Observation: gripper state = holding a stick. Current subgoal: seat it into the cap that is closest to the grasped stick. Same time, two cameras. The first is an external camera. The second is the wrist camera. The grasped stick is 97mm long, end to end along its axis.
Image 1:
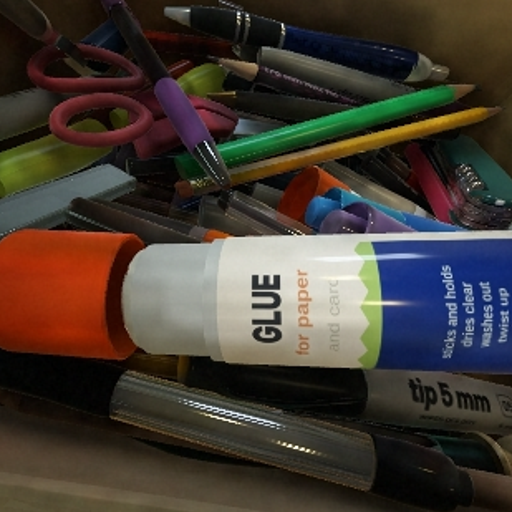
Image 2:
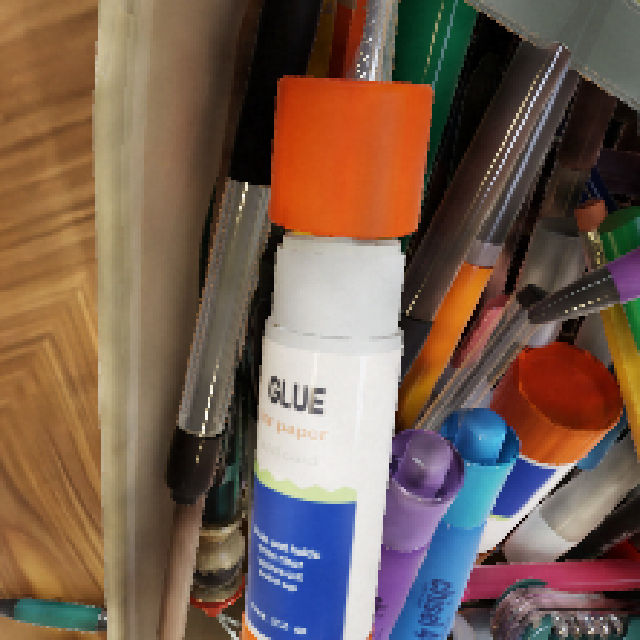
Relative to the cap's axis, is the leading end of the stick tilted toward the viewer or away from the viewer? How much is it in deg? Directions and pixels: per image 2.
8° away
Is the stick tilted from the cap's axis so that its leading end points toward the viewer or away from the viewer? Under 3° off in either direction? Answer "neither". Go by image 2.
Away
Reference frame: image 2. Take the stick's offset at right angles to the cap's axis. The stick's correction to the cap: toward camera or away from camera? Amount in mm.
Toward camera, 1.5 mm.
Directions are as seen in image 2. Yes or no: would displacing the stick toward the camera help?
Yes
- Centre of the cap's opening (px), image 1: (131, 295)
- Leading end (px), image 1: (144, 297)
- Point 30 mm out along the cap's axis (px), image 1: (266, 300)
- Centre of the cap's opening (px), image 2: (342, 222)
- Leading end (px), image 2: (341, 234)
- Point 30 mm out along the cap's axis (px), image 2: (330, 374)
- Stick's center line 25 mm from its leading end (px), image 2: (331, 364)
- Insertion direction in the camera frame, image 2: [0.06, -0.95, -0.30]
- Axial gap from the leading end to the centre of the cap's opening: 2.4 mm
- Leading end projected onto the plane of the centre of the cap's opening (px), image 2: (342, 221)
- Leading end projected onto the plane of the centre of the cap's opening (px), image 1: (134, 297)
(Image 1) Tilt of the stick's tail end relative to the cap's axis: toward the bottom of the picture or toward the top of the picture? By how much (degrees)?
3° up
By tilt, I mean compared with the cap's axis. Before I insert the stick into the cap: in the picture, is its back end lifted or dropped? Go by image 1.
Lifted
